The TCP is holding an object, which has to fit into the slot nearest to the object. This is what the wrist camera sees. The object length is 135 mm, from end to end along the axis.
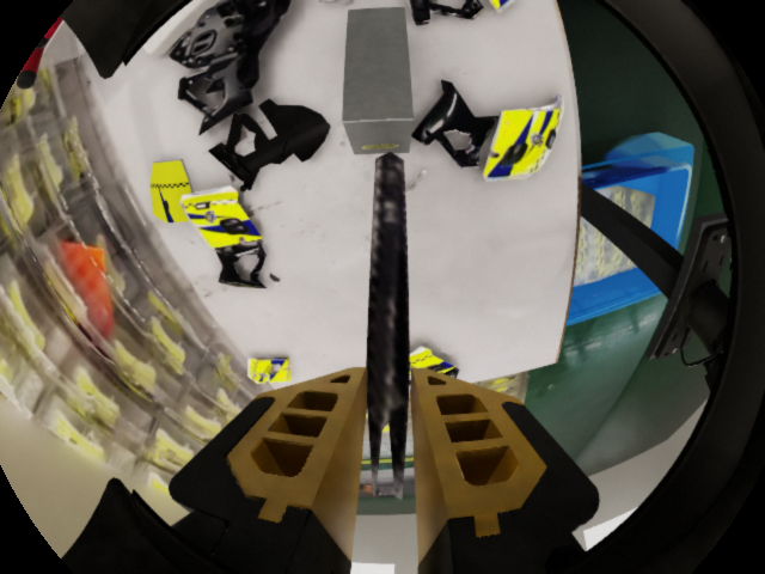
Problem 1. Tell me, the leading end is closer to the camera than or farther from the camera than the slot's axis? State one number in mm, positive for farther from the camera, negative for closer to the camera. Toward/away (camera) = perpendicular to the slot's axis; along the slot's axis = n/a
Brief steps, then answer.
Leading end at (388, 152), slot at (380, 146)
Gap along the axis ≈ 3.9 mm
Pushed straight in, it lands at (388, 143)
Its miss has a component of 2.5 px closer to the camera
Scale that way ≈ 0.98 px/mm
Offset = 2.5 / 0.98 = 2.6 mm
Answer: -2.6

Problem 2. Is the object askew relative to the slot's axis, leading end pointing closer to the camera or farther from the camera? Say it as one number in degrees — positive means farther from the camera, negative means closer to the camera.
12

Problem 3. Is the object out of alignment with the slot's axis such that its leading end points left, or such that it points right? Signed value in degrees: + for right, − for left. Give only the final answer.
1
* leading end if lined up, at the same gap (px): (380, 154)
